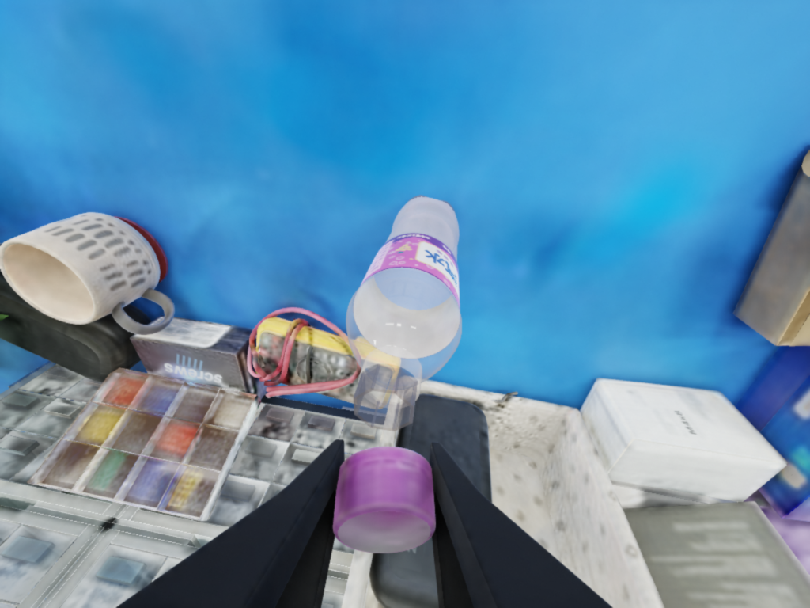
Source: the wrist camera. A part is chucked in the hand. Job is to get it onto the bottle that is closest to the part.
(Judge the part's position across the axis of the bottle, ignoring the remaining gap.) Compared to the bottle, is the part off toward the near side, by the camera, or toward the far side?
Toward the far side, 2.3 mm.
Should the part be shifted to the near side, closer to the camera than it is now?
Yes
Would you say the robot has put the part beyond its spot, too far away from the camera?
Yes
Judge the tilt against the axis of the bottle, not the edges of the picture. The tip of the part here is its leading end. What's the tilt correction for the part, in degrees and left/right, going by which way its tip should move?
10° right
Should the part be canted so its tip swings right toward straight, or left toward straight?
Right
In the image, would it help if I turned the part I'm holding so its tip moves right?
Yes
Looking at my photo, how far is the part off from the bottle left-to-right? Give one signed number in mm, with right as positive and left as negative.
+5.4 mm
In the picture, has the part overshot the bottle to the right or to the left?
It has overshot to the right.
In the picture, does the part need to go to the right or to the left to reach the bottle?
It needs to go to the left.
